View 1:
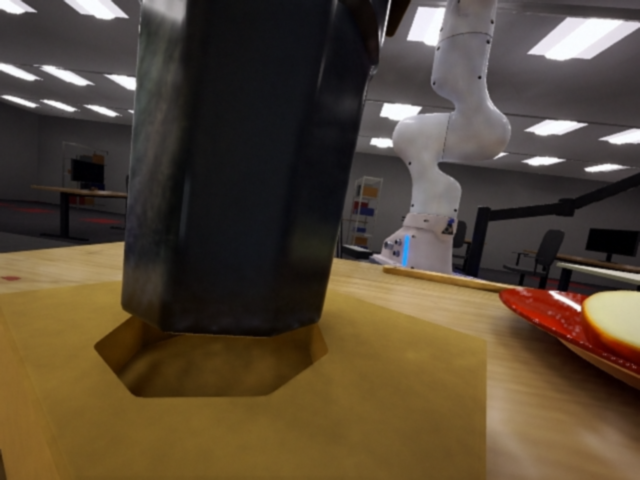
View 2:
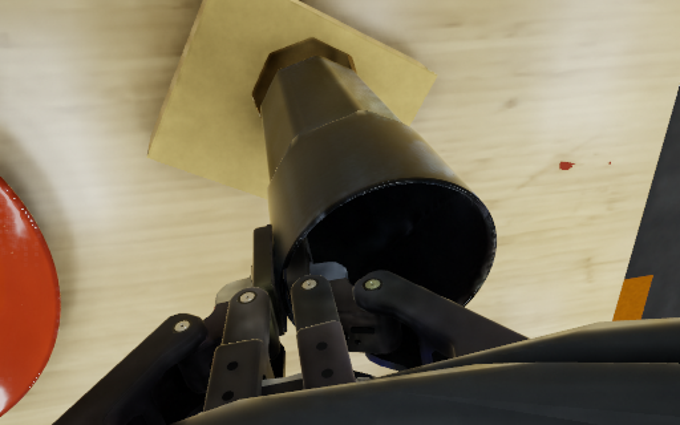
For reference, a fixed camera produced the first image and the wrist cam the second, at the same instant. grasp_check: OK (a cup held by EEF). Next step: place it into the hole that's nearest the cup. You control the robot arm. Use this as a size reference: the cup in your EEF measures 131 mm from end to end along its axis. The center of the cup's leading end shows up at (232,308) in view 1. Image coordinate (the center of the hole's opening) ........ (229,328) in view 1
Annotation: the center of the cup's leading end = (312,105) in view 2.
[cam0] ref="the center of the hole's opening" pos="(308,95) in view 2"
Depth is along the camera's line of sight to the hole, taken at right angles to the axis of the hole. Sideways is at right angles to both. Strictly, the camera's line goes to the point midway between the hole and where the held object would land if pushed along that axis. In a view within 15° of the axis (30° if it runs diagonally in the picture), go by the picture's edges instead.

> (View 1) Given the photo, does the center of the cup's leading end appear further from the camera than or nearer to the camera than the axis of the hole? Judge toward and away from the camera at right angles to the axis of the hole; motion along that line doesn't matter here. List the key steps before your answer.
View 1: leading end at (232,308), hole at (229,328)
View 2: leading end at (312,105), hole at (308,95)
Let g be the gap along the axis, d the offset away from view 1's camera, and s the offset to the right in view 1
s ≈ 0.5 mm
In view 1 it looks 5.6 mm out along the axis: 0.9 g + 0.44 d = 5.6
In view 2 it looks 5.1 mm out along the axis: 0.33 g + 0.94 d - 0.08 s = 5.1
Solving: g = 4.3 mm, d = 4.0 mm
Final answer: Further
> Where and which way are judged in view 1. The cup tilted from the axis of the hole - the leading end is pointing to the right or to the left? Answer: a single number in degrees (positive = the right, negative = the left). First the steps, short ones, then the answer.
Leading end at (232,308)
50 mm back along its center line: (255,149)
If it were straight, that would be at (250,141)
The difference has a component of 5.9 px to the right
At about 3.48 px/mm, that's 5.9 / 3.48 = 1.7 mm
Its tail end leans asin(1.7 / 50) = 2° that way, so its leading end points to the left
Final answer: -2
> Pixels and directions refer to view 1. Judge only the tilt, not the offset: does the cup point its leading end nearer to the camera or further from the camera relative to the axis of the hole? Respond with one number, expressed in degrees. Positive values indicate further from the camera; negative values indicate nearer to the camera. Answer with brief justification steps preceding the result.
Leading end at (232,308)
50 mm back along its center line: (255,149)
If it were straight, that would be at (250,141)
The difference has a component of 5.3 px further from the camera
At about 0.77 px/mm, that's 5.3 / 0.77 = 6.9 mm
Its tail end leans asin(6.9 / 50) = 8° that way, so its leading end points nearer to the camera
Final answer: -8
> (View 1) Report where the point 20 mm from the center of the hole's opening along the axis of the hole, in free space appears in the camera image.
(236,260)
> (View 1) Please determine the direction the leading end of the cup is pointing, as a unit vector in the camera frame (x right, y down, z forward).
[-0.13, 0.99, -0.05]
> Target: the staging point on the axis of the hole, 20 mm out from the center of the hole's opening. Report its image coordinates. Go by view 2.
(315,107)
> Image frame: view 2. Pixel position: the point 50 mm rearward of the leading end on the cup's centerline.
(335,153)
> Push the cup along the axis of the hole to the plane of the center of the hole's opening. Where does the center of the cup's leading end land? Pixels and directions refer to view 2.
(311,102)
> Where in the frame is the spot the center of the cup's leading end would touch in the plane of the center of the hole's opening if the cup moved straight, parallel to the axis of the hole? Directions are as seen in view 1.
(231,322)
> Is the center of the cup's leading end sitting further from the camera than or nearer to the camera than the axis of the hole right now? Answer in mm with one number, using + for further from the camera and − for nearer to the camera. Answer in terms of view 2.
3.9
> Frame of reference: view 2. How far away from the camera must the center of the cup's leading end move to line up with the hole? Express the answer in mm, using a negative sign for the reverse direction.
-3.9
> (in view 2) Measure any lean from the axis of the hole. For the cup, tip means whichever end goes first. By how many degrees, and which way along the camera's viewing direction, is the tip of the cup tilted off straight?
8° toward the camera
